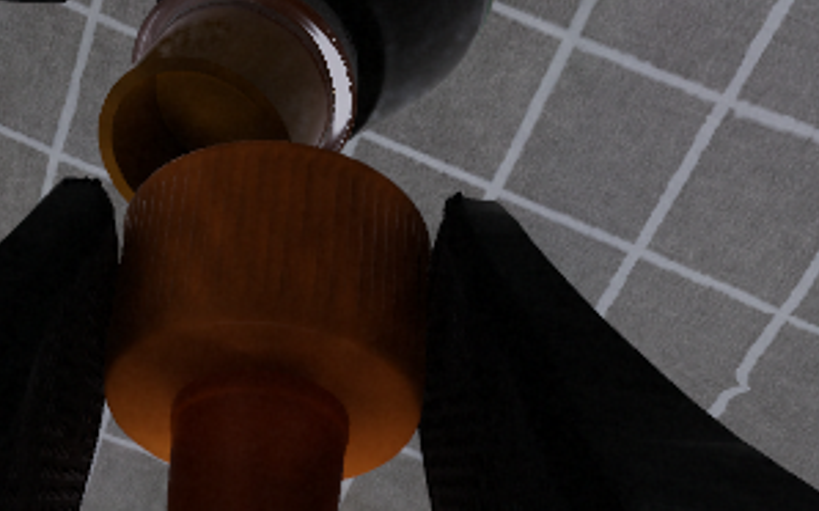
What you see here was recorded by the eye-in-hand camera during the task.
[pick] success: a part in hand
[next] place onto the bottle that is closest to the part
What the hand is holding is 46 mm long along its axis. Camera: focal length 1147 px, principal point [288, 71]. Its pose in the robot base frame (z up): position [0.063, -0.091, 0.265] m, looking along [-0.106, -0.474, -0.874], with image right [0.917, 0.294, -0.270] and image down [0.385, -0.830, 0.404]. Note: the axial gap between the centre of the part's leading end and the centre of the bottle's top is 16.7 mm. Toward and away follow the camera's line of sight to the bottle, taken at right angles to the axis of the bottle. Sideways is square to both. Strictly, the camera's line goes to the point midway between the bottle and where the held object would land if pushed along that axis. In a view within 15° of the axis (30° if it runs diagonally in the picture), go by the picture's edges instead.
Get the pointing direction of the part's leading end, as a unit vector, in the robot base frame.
[-0.27, 0.24, -0.93]
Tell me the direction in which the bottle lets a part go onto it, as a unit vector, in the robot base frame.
[0.00, 0.00, -1.00]
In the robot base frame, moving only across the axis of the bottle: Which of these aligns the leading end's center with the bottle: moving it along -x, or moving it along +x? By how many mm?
14.4 mm -x
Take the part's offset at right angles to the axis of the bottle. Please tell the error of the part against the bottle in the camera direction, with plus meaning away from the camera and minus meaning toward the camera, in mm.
-7.6 mm
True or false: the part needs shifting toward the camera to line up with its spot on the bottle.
False
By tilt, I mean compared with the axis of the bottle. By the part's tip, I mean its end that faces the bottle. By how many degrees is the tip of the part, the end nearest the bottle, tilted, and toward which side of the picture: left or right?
18° to the left
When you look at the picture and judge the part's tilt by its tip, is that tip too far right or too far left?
The tip is too far left.
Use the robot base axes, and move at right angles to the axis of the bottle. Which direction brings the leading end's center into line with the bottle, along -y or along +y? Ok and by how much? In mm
5.0 mm -y
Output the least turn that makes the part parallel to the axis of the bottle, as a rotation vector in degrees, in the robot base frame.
[-14, -16, 0]
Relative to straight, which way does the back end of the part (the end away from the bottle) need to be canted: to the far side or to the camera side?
Camera side
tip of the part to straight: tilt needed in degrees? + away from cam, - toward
+11°
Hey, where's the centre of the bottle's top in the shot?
[193, 152]
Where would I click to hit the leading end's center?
[276, 243]
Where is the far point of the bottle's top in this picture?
[151, 224]
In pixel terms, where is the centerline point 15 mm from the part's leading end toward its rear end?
[264, 368]
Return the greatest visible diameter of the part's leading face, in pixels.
306
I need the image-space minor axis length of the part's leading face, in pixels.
194
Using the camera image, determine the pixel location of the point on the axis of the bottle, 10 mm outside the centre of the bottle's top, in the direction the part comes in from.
[163, 193]
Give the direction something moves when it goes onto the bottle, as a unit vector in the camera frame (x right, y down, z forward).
[0.27, -0.40, 0.87]
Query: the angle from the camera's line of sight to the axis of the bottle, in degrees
35
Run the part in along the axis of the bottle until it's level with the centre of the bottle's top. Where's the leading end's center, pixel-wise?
[316, 166]
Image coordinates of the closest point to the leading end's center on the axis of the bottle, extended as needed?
[140, 224]
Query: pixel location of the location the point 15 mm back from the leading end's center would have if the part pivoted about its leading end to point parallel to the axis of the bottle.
[231, 329]
